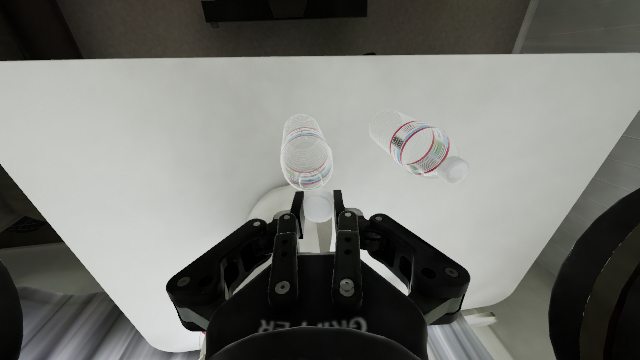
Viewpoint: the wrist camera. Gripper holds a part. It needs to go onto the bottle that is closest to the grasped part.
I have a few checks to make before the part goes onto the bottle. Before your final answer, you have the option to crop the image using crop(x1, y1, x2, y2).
crop(260, 140, 360, 240)
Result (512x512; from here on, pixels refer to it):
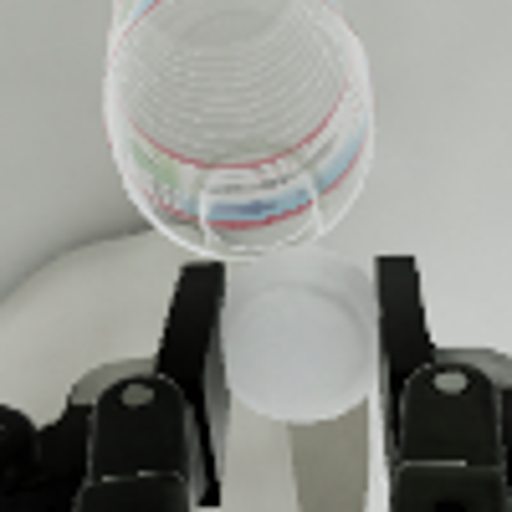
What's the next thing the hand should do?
Swing the part's back end 6° right and 5° to the far side, pivoting on its leading end. Move the part 3.5 mm left and 2.7 mm to the near side. Then slide it straight on.
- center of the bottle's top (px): (263, 230)
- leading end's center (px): (301, 318)
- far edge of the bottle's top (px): (273, 279)
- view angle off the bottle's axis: 30°
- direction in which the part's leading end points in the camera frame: [0.00, -0.42, 0.91]
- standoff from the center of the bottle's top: 26.9 mm
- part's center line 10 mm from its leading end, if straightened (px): (308, 353)
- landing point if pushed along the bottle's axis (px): (283, 239)
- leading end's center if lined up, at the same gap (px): (278, 309)
